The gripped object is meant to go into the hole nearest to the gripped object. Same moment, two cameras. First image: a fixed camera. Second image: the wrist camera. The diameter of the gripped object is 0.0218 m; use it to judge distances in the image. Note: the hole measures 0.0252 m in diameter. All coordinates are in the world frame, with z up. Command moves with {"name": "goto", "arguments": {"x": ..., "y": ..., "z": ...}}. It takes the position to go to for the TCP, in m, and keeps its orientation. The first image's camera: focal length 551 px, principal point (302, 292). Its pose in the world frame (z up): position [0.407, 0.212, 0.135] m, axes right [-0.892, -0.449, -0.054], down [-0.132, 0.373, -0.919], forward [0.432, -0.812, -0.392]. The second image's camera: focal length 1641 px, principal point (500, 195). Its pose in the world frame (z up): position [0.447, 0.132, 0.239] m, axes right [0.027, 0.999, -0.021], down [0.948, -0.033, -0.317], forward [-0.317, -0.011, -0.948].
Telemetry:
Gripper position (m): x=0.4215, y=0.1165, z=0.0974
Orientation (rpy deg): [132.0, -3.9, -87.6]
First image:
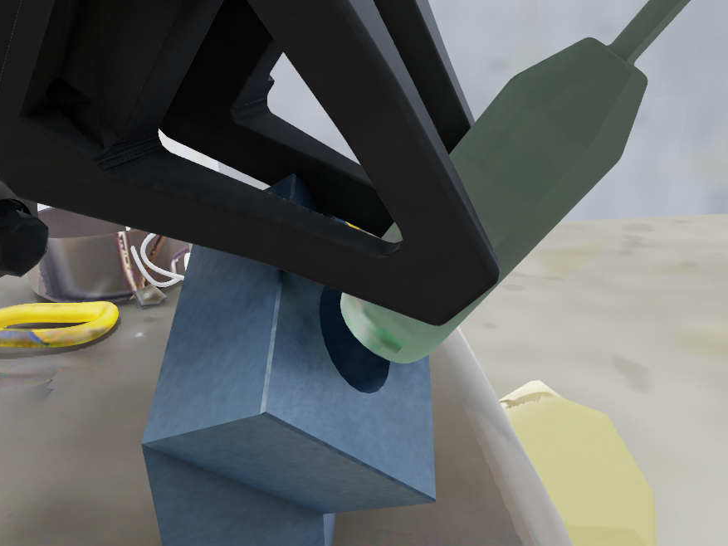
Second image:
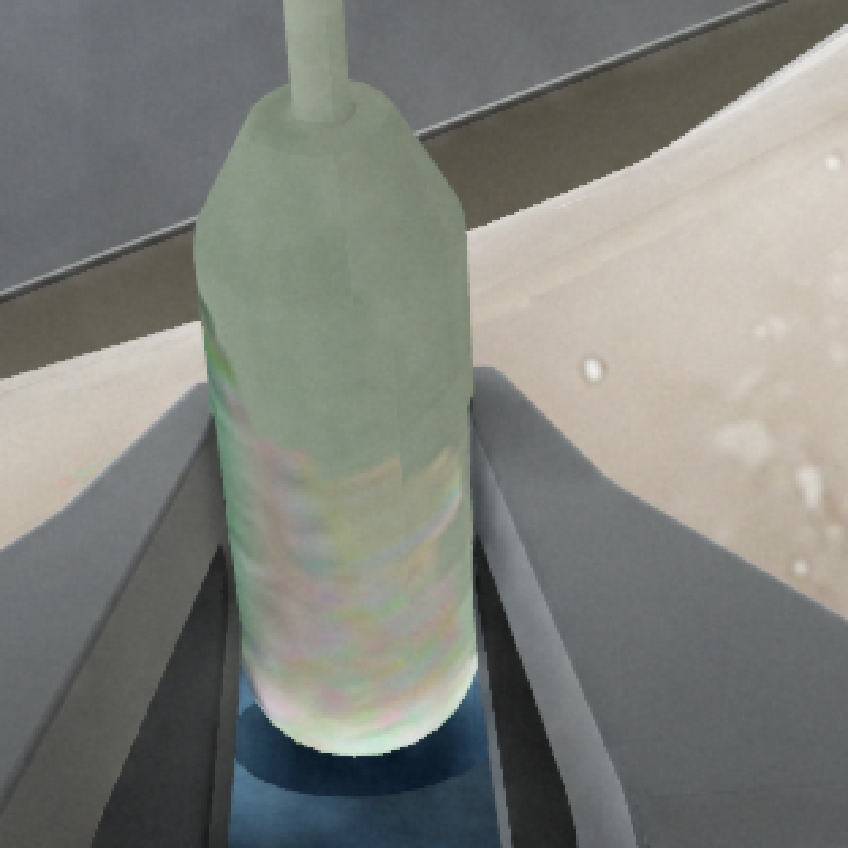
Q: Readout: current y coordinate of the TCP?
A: 0.1165 m
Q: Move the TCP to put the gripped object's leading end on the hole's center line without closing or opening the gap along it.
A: {"name": "goto", "arguments": {"x": 0.4214, "y": 0.1168, "z": 0.0972}}
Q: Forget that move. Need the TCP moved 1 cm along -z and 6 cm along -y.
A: {"name": "goto", "arguments": {"x": 0.4215, "y": 0.0565, "z": 0.0874}}
